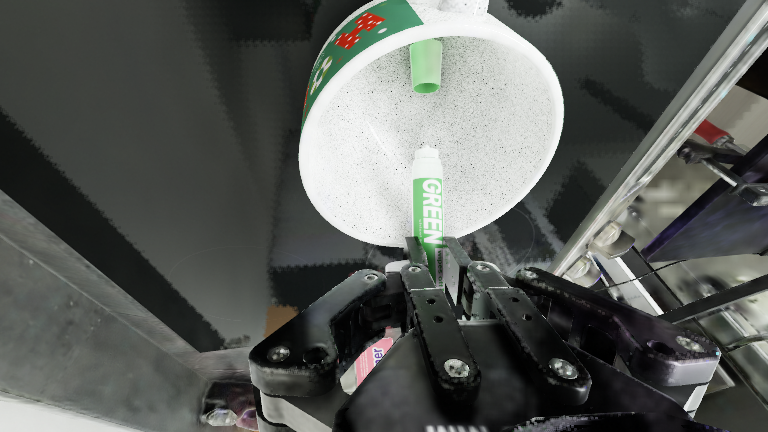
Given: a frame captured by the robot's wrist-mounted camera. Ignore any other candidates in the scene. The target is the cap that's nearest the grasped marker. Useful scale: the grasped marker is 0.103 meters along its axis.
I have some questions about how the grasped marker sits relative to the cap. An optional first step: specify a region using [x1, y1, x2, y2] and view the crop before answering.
[310, 50, 530, 270]
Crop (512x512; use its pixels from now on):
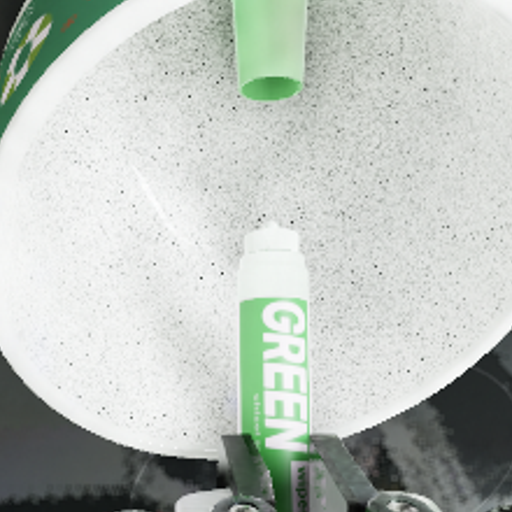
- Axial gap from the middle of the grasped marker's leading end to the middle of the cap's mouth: 32 mm
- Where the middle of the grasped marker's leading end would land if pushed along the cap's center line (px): (270, 96)
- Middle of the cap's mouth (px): (270, 89)
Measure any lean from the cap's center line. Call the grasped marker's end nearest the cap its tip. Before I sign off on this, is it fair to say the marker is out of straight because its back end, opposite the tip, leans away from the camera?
No
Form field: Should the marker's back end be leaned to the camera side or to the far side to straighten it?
The back end should be leaned 5° to the far side.
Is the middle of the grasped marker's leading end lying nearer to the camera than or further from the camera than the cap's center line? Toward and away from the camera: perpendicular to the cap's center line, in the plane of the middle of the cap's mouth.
Further
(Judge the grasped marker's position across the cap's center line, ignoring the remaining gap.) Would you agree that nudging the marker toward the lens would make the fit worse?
No
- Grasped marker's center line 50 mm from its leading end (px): (274, 419)
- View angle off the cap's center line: 68 degrees
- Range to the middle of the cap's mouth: 19.1 cm
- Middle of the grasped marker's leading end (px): (271, 221)
